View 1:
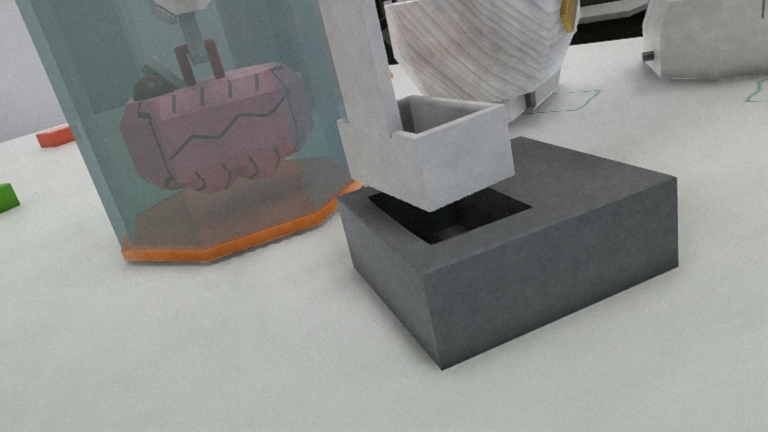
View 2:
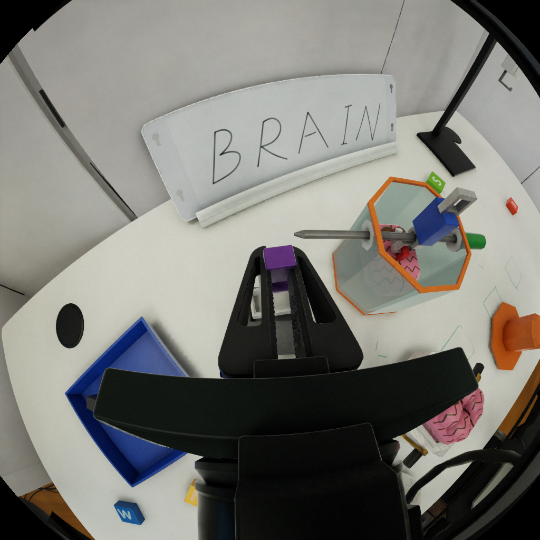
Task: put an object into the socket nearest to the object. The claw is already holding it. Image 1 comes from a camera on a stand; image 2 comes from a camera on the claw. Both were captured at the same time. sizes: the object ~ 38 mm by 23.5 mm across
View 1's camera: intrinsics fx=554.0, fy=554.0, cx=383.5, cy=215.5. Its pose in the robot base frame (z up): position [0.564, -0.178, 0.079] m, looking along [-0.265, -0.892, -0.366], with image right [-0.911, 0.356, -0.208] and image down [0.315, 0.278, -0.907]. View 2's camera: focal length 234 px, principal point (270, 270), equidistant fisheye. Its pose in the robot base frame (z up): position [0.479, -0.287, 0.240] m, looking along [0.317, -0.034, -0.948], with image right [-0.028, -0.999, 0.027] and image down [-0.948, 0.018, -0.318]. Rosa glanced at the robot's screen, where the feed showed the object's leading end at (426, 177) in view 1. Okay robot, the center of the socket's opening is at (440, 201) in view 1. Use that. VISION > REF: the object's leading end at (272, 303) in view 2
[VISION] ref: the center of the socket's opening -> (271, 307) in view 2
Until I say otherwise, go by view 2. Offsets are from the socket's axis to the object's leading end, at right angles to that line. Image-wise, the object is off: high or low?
High
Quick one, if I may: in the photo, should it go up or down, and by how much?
Down, 2.2 mm
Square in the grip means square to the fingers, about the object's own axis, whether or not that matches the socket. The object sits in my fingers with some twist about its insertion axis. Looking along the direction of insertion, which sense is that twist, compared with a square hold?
Counterclockwise
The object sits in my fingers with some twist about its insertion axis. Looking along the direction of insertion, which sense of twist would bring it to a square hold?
Clockwise
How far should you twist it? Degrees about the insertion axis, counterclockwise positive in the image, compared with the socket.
-7
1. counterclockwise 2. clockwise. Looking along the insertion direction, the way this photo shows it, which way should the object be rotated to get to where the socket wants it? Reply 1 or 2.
2
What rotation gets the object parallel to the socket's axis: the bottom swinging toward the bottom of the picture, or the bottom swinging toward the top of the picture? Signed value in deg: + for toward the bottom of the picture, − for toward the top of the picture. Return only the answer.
-1
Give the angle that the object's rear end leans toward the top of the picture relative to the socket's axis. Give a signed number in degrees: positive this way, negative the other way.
+1
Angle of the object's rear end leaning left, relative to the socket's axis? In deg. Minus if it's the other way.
0
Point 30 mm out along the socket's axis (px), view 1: (417, 80)
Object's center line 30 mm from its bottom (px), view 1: (400, 51)
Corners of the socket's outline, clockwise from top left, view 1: (365, 197), (448, 169), (533, 207), (428, 246)
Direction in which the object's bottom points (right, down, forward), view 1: [0.22, 0.90, 0.38]
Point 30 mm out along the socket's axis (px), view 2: (273, 300)
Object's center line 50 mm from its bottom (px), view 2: (274, 288)
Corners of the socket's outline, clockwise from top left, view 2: (249, 293), (293, 292), (294, 320), (249, 321)
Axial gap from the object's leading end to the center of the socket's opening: 7.0 mm
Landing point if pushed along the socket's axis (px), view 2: (272, 304)
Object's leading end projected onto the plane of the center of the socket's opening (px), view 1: (431, 204)
